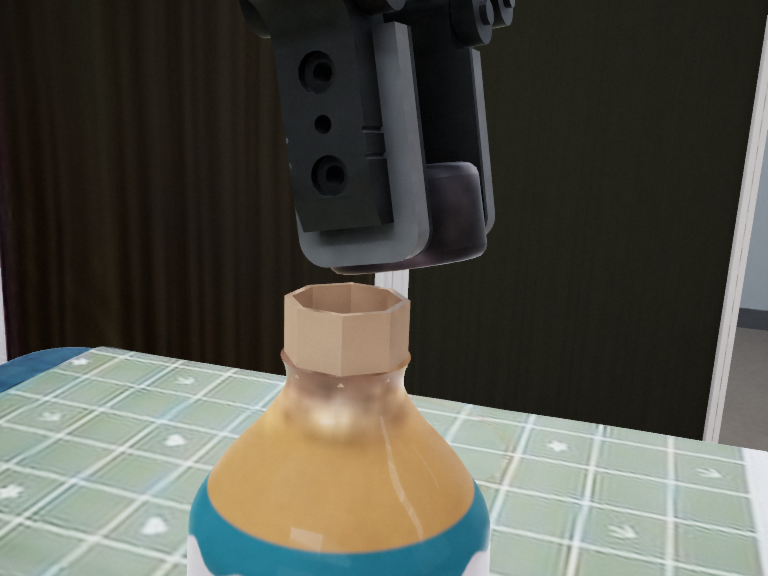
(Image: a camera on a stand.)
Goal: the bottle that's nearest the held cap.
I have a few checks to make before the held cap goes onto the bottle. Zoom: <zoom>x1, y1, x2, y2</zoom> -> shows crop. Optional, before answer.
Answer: <zoom>250, 130, 630, 510</zoom>
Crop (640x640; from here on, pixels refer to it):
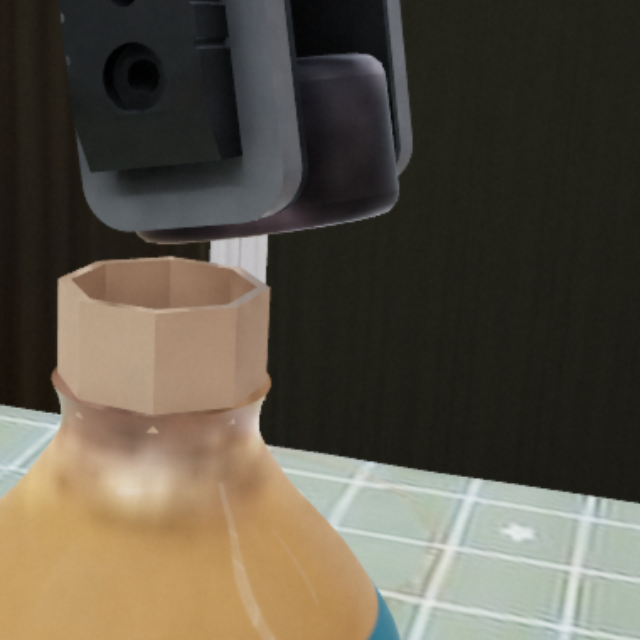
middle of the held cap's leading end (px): (268, 227)
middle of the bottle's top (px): (163, 282)
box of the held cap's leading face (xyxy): [137, 208, 399, 247]
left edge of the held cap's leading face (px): (137, 244)
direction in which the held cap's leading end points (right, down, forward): [0.14, 0.99, 0.08]
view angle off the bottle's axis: 74.1°
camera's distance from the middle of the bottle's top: 16.7 cm
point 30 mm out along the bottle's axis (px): (171, 23)

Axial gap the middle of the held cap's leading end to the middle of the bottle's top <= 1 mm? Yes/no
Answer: no
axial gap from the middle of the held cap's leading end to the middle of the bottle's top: 0.0084 m
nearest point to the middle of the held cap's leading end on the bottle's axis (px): (165, 212)

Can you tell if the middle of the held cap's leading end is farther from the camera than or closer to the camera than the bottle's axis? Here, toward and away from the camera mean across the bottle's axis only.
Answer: closer

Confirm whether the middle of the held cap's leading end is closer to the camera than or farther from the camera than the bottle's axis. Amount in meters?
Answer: 0.0050 m closer

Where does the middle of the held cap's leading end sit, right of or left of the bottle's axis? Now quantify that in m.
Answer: 0.0117 m right

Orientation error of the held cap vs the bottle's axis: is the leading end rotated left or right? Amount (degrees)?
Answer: 10.2° right

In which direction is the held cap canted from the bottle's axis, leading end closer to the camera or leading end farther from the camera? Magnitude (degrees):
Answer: 10.3° closer

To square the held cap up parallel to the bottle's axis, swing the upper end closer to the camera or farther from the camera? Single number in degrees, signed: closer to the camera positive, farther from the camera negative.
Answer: 10.3
